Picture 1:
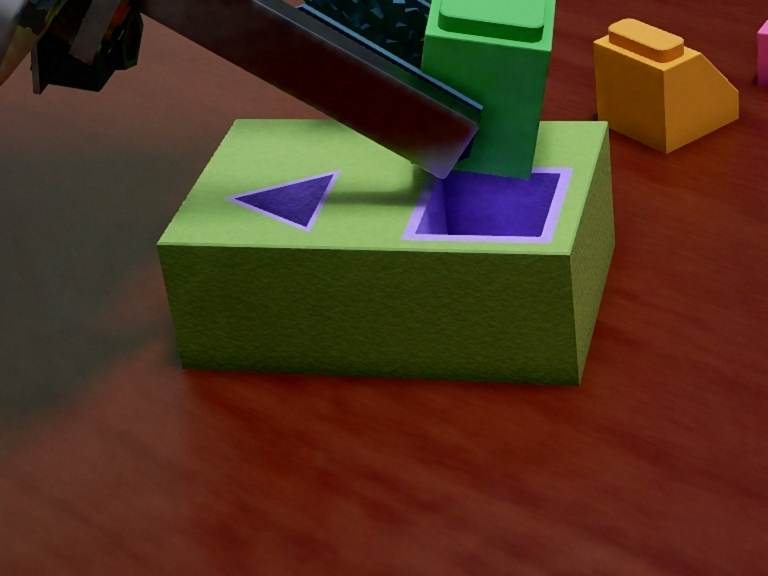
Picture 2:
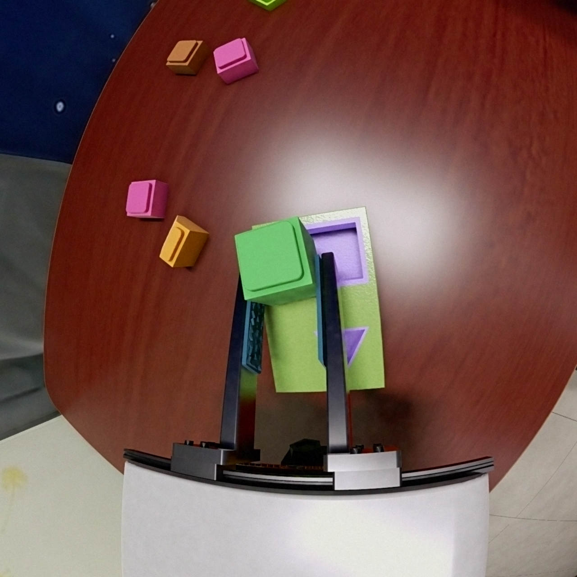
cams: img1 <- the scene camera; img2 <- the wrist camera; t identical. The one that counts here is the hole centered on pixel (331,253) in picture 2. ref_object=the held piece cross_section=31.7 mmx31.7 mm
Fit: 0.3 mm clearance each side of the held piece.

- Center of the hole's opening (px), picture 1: (489, 203)
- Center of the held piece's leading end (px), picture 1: (474, 140)
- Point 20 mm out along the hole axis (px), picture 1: (482, 134)
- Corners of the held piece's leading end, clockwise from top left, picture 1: (421, 103), (536, 119), (530, 180), (409, 163)
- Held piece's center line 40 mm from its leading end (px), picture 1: (493, 7)
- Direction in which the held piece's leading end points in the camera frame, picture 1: [-0.09, 0.80, 0.59]
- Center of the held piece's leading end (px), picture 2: (292, 272)
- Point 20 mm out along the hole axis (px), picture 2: (327, 252)
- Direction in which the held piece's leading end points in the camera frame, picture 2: [0.27, 0.12, 0.95]
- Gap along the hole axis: 6 mm
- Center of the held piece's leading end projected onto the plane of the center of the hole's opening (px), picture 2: (295, 272)
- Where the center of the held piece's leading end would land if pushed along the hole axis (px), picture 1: (476, 160)
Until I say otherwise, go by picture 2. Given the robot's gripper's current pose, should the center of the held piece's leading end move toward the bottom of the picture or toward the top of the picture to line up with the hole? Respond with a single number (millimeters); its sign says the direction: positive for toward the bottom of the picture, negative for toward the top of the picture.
-11
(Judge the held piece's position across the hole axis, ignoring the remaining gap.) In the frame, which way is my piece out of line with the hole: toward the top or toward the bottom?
bottom
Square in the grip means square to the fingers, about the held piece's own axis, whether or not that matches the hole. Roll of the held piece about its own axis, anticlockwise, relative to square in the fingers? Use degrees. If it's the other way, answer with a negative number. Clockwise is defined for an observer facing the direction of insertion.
6.2
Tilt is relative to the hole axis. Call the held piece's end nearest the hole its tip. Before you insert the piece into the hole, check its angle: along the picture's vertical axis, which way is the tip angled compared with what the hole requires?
Down
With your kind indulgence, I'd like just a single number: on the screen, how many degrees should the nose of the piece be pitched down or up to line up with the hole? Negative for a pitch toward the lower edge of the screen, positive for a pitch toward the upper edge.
+12.4°
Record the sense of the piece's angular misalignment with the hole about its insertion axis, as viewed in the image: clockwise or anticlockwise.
anticlockwise
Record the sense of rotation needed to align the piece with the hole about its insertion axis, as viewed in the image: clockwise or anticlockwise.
clockwise
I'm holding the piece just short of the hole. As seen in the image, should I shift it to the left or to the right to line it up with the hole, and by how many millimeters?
To the right, 21 mm
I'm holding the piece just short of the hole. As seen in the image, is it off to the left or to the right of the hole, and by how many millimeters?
To the left, 21 mm
